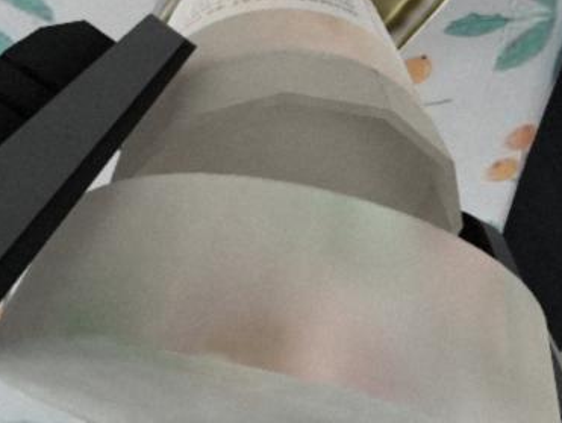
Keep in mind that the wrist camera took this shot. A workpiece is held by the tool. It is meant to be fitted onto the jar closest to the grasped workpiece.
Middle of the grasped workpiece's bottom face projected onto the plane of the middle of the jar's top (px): (284, 237)
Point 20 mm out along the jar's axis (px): (298, 409)
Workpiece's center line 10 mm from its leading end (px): (267, 410)

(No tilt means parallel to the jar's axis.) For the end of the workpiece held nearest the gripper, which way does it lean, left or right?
left

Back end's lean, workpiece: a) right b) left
b
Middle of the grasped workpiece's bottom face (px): (287, 307)

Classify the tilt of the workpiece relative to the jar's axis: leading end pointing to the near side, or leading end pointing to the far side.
Near side

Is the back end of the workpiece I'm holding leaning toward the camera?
No.
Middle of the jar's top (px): (288, 240)
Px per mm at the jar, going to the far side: 4.9
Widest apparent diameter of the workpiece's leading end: 497 px
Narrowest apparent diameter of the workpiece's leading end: 185 px
